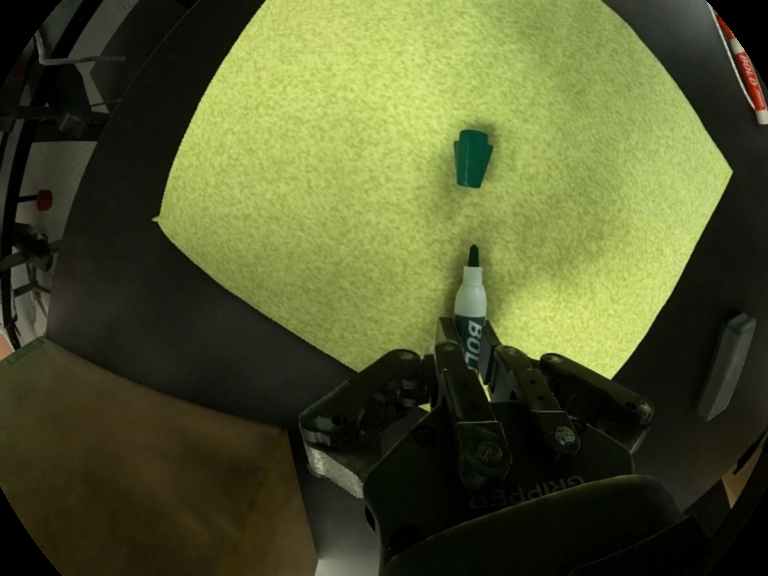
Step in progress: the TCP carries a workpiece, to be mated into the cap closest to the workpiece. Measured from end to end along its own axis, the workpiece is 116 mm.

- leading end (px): (474, 244)
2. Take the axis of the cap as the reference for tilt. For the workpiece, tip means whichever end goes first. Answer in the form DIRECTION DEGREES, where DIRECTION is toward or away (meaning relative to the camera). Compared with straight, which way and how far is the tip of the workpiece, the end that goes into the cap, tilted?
away 11.1
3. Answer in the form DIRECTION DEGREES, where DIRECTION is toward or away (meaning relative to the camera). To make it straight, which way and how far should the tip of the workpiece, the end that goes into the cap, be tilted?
toward 11.1
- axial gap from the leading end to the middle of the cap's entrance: 30 mm
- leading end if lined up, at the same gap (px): (460, 243)
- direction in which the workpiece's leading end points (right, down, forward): [0.03, -0.99, -0.11]
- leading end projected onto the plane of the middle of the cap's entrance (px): (482, 189)
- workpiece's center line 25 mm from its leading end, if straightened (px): (466, 288)
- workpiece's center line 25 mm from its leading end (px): (471, 291)
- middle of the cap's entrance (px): (468, 186)
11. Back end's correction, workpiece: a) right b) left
b
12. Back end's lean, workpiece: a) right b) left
a
